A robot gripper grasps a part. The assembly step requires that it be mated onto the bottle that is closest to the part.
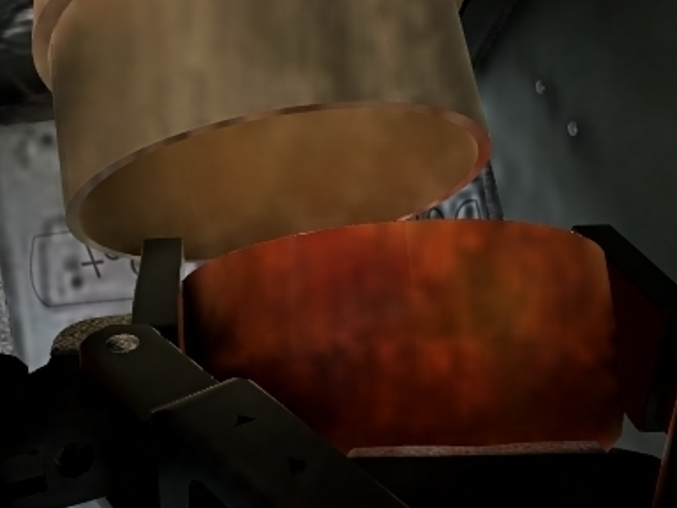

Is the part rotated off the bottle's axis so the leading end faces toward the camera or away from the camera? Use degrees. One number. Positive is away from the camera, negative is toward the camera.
1.3
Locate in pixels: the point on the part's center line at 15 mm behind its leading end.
(390, 365)
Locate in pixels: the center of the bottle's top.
(277, 200)
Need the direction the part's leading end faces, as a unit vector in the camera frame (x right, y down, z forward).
[-0.04, -0.96, 0.27]
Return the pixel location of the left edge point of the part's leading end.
(182, 299)
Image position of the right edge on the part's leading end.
(598, 268)
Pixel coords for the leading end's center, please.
(383, 284)
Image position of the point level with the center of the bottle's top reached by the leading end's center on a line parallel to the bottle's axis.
(370, 220)
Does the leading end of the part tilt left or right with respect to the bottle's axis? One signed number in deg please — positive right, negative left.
6.6
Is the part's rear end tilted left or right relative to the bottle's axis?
Left
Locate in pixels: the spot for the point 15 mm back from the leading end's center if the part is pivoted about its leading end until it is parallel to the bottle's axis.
(399, 364)
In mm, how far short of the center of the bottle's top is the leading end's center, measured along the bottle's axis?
12 mm
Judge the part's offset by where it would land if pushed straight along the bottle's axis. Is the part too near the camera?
No
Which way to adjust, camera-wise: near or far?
Near.
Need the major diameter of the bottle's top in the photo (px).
431
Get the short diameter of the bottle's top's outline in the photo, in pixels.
144
